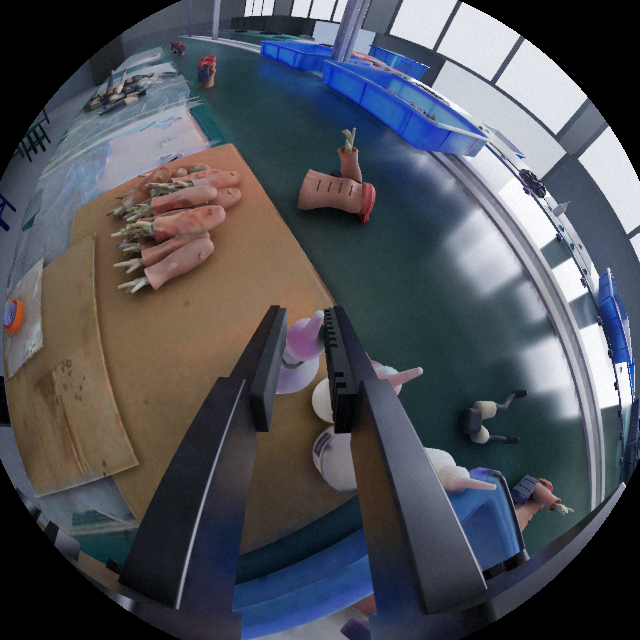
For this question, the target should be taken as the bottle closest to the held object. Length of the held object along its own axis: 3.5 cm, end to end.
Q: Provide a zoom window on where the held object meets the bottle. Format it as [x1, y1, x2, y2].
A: [260, 310, 360, 410]
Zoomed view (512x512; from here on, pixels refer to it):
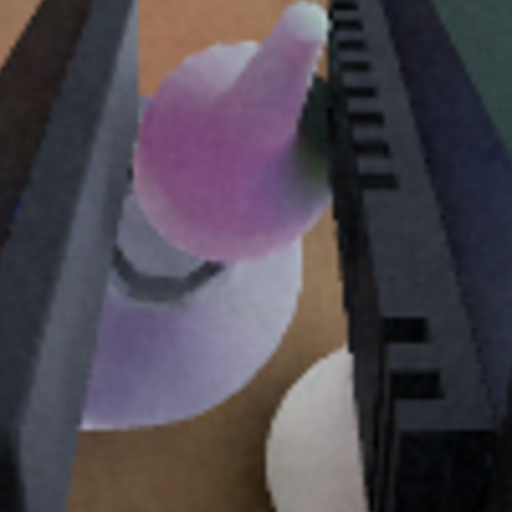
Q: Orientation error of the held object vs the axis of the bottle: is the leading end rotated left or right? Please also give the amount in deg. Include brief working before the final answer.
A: Leading end at [228, 170]
30 mm back along its center line: [285, 47]
If it were straight, that would be at [295, 53]
The difference has a component of 10.0 px left
At about 15.92 px/mm, that's 10.0 / 15.92 = 0.6 mm
Its tail end leans asin(0.6 / 30) = 1° that way, so its leading end points right
Answer: Right, 1°
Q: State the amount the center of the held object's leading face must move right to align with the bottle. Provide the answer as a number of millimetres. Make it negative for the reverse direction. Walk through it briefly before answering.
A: Leading end at [228, 170], bottle at [166, 222]
Gap along the axis ≈ 1.4 mm
Pushed straight on, it lands at [226, 174]
Its miss has a component of 58.8 px right
Scale that way ≈ 11.68 px/mm
Offset = 58.8 / 11.68 = 5.0 mm
Answer: -5.0
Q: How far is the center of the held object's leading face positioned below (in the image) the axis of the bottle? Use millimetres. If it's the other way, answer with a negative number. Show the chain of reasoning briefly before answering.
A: Leading end at [228, 170], bottle at [166, 222]
Gap along the axis ≈ 1.4 mm
Pushed straight on, it lands at [226, 174]
Its miss has a component of 51.6 px up in the image
Scale that way ≈ 11.44 px/mm
Offset = 51.6 / 11.44 = 4.5 mm
Answer: -4.5
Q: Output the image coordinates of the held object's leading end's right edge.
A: [325, 174]
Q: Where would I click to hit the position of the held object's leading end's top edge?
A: [229, 77]
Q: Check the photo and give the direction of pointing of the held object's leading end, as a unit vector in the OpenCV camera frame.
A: [-0.18, 0.34, 0.92]
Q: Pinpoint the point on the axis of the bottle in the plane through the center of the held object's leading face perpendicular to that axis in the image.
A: [167, 219]
